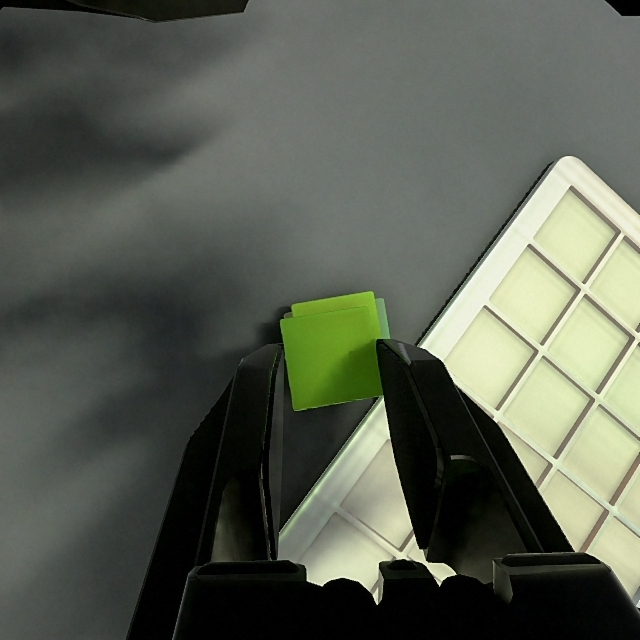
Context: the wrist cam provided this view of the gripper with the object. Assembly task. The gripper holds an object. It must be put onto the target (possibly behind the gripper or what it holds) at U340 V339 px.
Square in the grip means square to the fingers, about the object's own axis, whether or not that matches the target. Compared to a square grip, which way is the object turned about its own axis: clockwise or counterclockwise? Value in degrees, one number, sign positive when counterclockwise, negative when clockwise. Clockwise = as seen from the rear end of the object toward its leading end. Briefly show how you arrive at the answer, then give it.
Across its leading end, its midline runs from x=286, y=365 to x=375, y=350
Square in the fingers, that would run from x=286, y=358 to x=376, y=357
So it's rolled about 9° counterclockwise
So: 9

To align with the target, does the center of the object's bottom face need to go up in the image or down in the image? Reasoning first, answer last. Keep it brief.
Leading end at x=331, y=358, target at x=340, y=339
Gap along the axis ≈ 6.6 mm
Pushed straight on, it lands at x=327, y=356
Its miss has a component of 17.7 px down in the image
Scale that way ≈ 3.21 px/mm
Offset = 17.7 / 3.21 = 5.5 mm
So: Up

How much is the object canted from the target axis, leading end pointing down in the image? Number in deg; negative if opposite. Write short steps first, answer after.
Leading end at x=331, y=358
10 mm back along its center line: x=334, y=349
If it were straight, that would be at x=338, y=360
The difference has a component of 10.3 px up in the image
At about 3.73 px/mm, that's 10.3 / 3.73 = 2.8 mm
Its rear end leans asin(2.8 / 10) = 16° that way, so its leading end points down in the image
So: 16

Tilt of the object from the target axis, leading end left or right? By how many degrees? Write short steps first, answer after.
Leading end at x=331, y=358
10 mm back along its center line: x=334, y=349
If it were straight, that would be at x=338, y=360
The difference has a component of 3.9 px left
At about 3.65 px/mm, that's 3.9 / 3.65 = 1.1 mm
Its rear end leans asin(1.1 / 10) = 6° that way, so its leading end points right
So: Right, 6°
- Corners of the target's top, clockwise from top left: x=290, y=304, x=373, y=290, x=388, y=373, x=306, y=390
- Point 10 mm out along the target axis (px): x=347, y=339
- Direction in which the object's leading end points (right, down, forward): [-0.04, 0.32, 0.95]
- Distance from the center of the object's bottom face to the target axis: 6.9 mm
